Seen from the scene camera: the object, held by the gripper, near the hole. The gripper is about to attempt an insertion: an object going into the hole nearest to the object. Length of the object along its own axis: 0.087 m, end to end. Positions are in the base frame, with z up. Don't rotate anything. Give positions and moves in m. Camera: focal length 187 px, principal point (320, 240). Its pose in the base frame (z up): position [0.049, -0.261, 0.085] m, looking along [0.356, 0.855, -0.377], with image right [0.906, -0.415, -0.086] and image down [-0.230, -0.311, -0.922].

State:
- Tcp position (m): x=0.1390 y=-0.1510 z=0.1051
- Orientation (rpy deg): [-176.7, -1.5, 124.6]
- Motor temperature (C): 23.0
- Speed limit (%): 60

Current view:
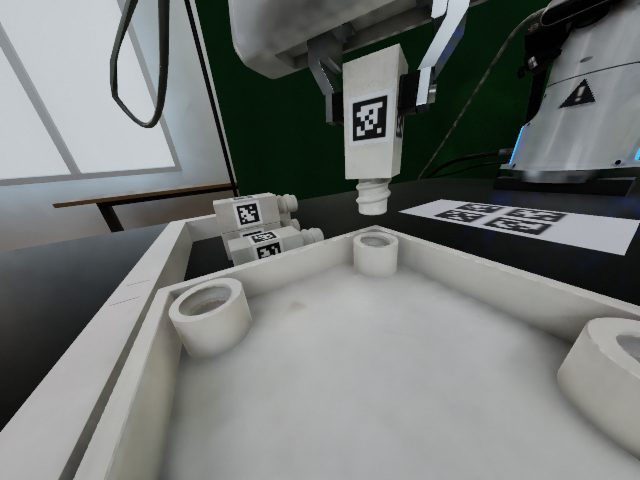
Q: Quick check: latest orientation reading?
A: [-176.7, -1.5, 124.6]
